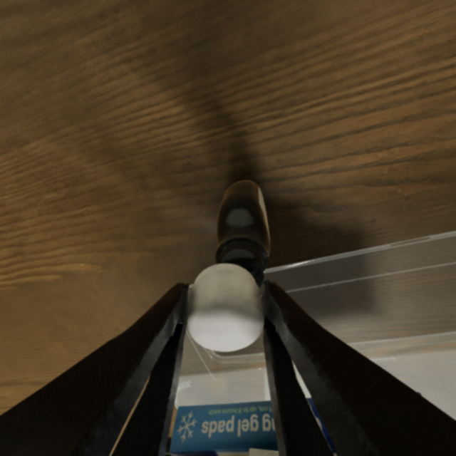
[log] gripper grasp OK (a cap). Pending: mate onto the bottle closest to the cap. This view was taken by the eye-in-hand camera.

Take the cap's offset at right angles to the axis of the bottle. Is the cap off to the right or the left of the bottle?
It's off to the left.

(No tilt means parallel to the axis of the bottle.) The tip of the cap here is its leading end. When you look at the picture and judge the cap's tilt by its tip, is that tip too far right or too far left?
The tip is too far left.

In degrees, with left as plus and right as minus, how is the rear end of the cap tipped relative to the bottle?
-8°
